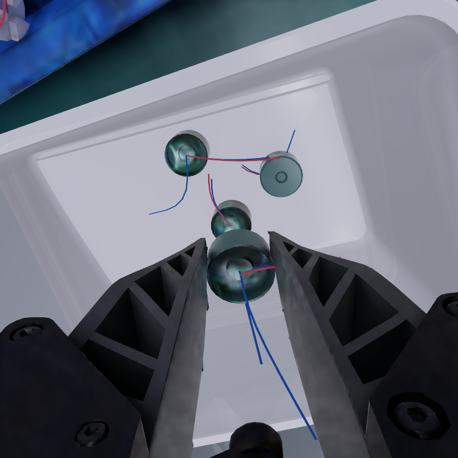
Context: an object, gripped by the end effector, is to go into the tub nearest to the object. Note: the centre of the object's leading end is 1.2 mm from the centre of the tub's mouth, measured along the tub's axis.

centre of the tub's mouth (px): [191, 282]
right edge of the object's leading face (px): [270, 260]
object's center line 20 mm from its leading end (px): [242, 292]
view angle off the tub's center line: 32°
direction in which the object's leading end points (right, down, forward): [-0.02, -0.41, 0.91]
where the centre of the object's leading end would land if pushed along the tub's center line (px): [239, 255]
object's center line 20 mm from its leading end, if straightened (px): [237, 291]

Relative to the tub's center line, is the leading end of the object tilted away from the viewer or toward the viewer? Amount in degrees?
0°

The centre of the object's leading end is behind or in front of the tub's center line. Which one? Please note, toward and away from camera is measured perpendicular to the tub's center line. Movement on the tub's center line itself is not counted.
in front

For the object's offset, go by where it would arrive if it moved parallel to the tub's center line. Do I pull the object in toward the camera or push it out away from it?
Push it out away from the camera, 12.5 mm.

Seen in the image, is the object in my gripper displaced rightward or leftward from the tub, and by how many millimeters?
Rightward, 13.5 mm

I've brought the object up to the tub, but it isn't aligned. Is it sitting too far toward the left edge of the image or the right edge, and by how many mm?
The right edge, 13.5 mm

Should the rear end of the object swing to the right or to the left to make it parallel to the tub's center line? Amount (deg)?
left, 4°

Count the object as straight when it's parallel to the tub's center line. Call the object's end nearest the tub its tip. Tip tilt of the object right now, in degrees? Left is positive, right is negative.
+4°
